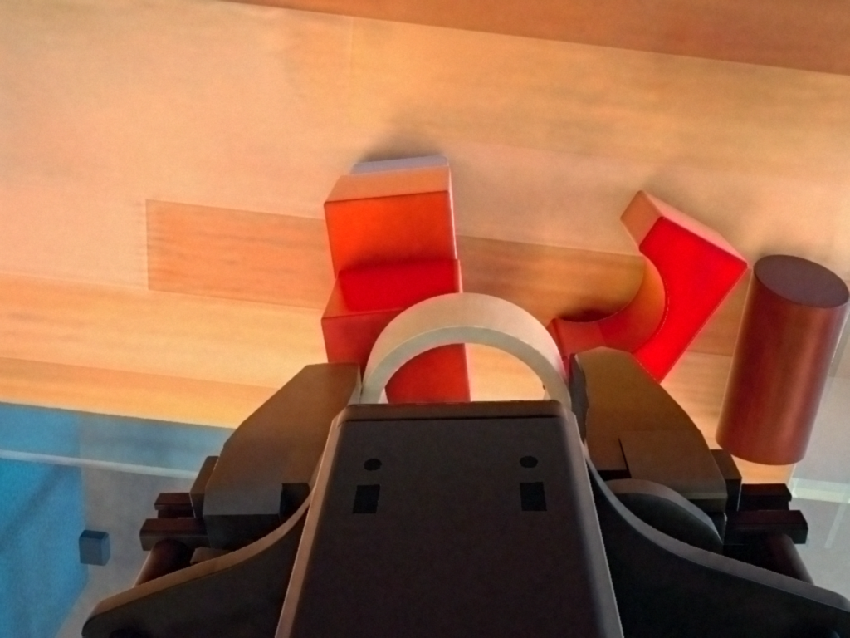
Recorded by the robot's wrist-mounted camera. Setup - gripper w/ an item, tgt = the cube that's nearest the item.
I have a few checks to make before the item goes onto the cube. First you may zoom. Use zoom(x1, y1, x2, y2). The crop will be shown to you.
zoom(220, 150, 670, 600)
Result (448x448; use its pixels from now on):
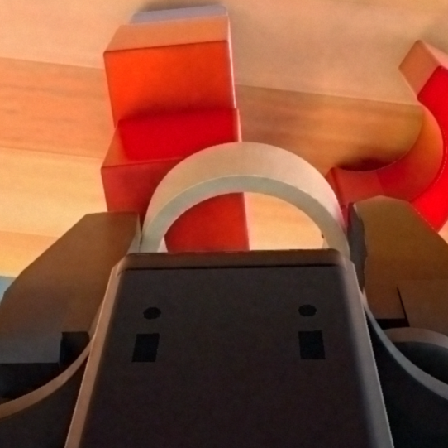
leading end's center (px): (243, 231)
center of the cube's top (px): (177, 224)
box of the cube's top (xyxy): [98, 154, 252, 289]
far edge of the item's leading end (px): (237, 312)
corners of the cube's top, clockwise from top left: (98, 167), (239, 154), (252, 278), (119, 289)
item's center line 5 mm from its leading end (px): (243, 243)
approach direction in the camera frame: [0.03, -0.40, 0.92]
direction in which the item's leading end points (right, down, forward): [0.04, -0.43, 0.90]
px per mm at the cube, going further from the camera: 4.2
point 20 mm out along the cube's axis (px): (170, 273)
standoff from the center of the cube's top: 4 mm
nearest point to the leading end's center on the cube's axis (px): (176, 232)
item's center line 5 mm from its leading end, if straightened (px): (243, 243)
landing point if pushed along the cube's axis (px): (243, 223)
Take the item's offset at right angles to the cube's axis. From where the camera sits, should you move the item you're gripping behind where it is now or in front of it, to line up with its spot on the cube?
Behind
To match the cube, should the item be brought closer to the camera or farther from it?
Farther
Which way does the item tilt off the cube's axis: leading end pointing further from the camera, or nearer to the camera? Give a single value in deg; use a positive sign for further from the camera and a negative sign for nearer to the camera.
-2
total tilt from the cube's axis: 2°
